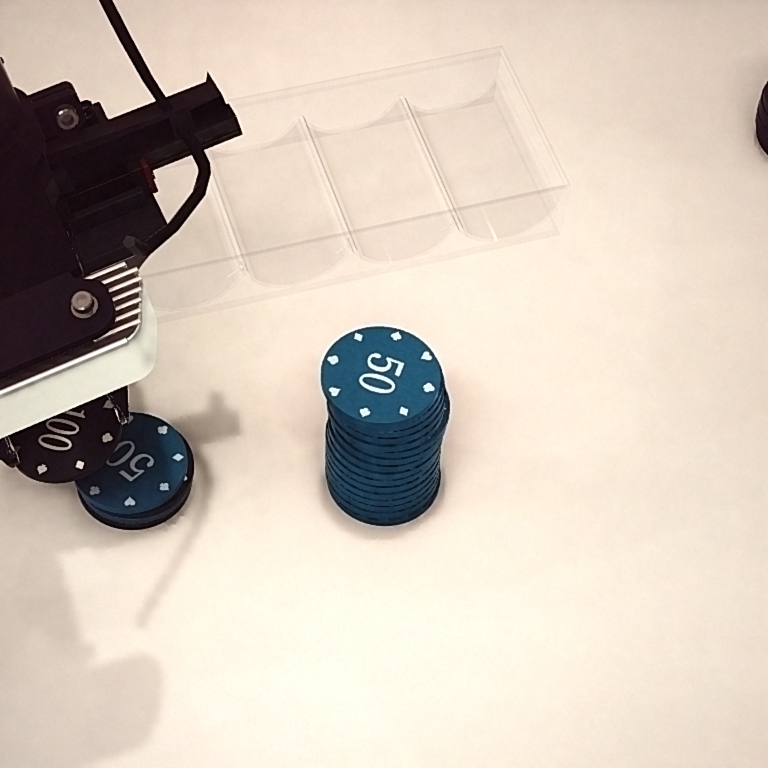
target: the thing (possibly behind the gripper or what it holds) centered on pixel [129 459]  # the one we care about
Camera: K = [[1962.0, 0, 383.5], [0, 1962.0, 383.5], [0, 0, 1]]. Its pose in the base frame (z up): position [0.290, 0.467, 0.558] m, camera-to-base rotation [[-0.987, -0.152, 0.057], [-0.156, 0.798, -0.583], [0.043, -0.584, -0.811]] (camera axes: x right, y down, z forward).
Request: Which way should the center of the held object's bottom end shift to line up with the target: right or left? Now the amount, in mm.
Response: right, 19.5 mm
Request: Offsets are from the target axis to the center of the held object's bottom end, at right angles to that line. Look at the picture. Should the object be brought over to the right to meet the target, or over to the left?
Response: right
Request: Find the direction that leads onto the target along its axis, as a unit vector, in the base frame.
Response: [0.00, 0.00, -1.00]
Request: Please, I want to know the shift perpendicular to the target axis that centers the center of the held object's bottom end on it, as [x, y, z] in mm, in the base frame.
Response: [-19.3, -4.0, 0.0]
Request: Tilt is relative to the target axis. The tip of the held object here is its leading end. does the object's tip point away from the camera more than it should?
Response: yes
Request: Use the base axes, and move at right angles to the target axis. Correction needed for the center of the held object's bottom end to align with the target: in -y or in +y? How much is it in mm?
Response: -y, 4.0 mm
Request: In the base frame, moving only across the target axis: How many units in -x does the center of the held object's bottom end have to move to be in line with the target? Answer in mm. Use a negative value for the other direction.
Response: 19.3
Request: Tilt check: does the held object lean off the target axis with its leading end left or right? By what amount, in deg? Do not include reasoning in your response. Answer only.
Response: right, 10°
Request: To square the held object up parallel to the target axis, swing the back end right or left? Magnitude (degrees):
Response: right, 10°
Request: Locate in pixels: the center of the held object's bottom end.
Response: [64, 431]
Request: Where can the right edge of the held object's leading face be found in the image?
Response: [122, 418]
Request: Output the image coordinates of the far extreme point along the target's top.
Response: [122, 412]
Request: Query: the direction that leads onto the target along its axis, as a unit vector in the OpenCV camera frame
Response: [-0.04, 0.58, 0.81]
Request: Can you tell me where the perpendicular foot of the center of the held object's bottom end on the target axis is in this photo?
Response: [125, 430]
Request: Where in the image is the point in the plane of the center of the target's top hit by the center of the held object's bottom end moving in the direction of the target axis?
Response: [68, 460]
